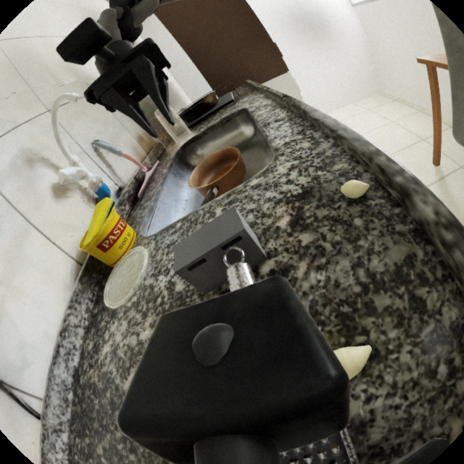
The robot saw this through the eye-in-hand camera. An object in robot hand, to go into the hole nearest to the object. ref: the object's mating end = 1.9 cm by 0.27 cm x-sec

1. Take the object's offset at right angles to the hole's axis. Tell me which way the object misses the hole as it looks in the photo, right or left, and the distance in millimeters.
Left, 1.9 millimeters

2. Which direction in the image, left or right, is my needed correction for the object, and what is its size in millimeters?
Right, 1.9 mm

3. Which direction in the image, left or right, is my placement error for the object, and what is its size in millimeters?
Left, 1.9 mm

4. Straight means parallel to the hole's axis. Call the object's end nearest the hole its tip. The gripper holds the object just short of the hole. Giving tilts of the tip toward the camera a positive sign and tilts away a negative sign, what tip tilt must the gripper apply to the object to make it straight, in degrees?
-6°

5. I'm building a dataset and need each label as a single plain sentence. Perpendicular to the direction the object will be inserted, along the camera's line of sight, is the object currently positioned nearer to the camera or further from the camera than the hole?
It is positioned further from the camera.

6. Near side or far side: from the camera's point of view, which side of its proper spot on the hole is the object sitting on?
Far side

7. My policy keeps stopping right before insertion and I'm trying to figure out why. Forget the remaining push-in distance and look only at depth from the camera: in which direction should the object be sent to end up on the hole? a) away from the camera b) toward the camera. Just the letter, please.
b

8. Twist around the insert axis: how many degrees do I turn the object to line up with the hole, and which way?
13°, counterclockwise

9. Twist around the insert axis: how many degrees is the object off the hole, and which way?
13°, clockwise

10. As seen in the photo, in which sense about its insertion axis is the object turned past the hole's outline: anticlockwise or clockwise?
clockwise
